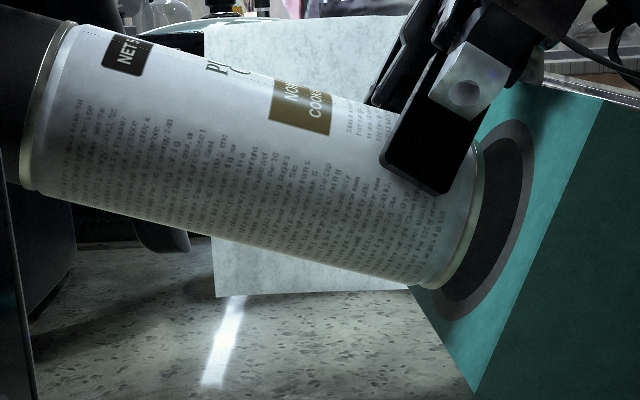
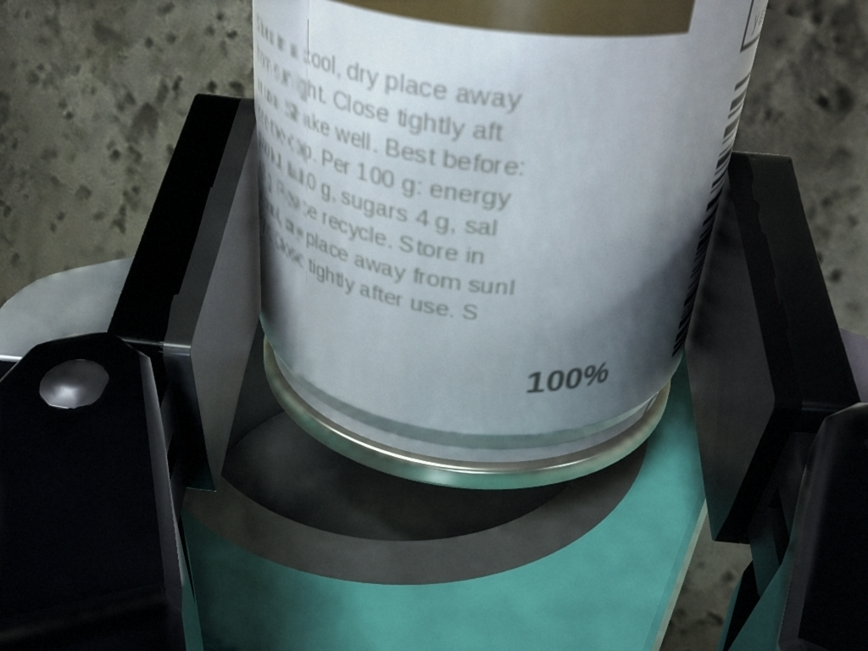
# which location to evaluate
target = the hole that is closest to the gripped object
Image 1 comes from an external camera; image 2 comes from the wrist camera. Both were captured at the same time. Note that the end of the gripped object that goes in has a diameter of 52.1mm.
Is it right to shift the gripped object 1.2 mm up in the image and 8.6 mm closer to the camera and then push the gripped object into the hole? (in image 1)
No. Swing the gripped object's tail end 4° up in the image, pivoting on its leading end. Then make that move, and slide it straight in.
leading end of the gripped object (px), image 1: (449, 213)
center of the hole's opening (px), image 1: (477, 218)
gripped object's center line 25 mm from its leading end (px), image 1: (377, 193)
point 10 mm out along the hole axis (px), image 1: (448, 208)
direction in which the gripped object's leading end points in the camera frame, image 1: [0.95, 0.25, 0.18]
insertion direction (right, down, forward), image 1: [0.93, 0.32, 0.17]
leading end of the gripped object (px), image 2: (466, 359)
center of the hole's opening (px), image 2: (397, 385)
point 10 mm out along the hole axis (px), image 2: (400, 324)
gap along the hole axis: 6.2 mm
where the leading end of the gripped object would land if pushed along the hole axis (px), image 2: (462, 396)
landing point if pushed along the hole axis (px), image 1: (466, 219)
